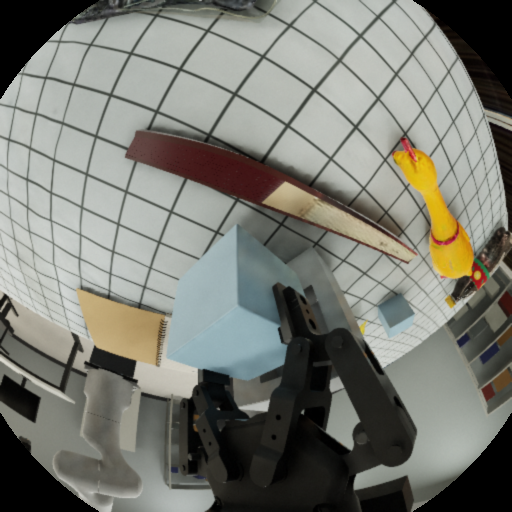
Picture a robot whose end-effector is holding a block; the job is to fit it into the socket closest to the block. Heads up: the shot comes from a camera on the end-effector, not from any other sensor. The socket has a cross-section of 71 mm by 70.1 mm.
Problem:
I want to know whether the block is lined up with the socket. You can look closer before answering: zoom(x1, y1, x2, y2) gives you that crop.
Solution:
zoom(140, 210, 360, 430)
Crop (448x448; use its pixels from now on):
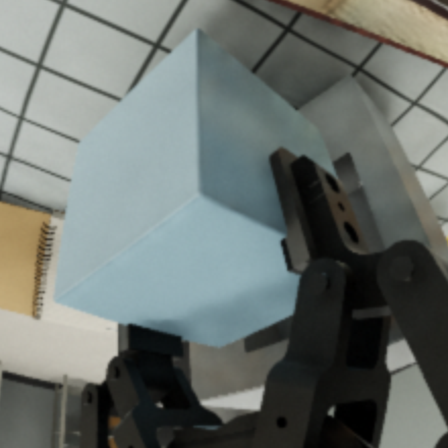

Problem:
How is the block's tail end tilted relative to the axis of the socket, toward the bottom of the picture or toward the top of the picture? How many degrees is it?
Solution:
Down, 3.0°

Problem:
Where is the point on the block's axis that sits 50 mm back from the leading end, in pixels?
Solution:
(172, 189)

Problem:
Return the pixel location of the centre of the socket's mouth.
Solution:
(300, 252)

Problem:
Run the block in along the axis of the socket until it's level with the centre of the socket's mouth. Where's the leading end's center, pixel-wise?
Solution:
(300, 254)

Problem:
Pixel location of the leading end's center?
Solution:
(272, 239)

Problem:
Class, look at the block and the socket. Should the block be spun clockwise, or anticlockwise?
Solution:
clockwise

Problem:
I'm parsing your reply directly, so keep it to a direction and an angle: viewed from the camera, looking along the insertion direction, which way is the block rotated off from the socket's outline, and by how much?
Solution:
counterclockwise 1.6°

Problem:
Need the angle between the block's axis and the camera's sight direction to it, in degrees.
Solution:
45.4°

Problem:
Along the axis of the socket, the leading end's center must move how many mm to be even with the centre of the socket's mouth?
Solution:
19.6 mm

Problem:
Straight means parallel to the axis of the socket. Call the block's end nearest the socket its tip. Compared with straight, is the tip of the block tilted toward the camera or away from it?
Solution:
The tip is tilted 2.0° toward the camera.

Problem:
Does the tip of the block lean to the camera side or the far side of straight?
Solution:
It leans to the camera side, by 2.0°.
